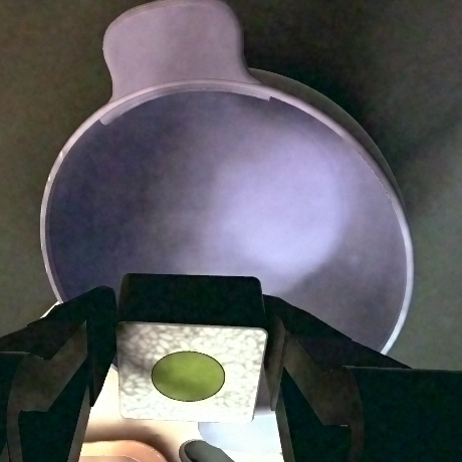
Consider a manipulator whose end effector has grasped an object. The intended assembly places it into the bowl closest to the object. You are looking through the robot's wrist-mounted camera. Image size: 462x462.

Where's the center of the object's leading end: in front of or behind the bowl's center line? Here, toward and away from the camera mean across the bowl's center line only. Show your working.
Leading end at (189, 322), bowl at (212, 274)
Gap along the axis ≈ 24.0 mm
Pushed straight in, it lands at (209, 280)
Its miss has a component of 7.0 px away from the viewer
Scale that way ≈ 2.66 px/mm
Offset = 7.0 / 2.66 = 2.6 mm
So: behind
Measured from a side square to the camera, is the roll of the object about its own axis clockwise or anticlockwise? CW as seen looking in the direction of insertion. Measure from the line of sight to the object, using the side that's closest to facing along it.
clockwise
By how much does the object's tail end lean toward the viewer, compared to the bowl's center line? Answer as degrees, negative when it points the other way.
-2
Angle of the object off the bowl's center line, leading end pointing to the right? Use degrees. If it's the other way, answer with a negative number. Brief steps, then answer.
Leading end at (189, 322)
20 mm back along its center line: (188, 374)
If it were straight, that would be at (169, 365)
The difference has a component of 21.5 px to the right
At about 3.83 px/mm, that's 21.5 / 3.83 = 5.6 mm
Its tail end leans asin(5.6 / 20) = 16° that way, so its leading end points to the left
So: -16
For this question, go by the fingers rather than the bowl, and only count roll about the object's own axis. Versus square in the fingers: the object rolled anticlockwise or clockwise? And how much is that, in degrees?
1° clockwise
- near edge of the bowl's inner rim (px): (294, 103)
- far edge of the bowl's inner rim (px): (156, 392)
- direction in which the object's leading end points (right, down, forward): [0.04, -0.66, 0.75]
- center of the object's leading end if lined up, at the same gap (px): (192, 316)
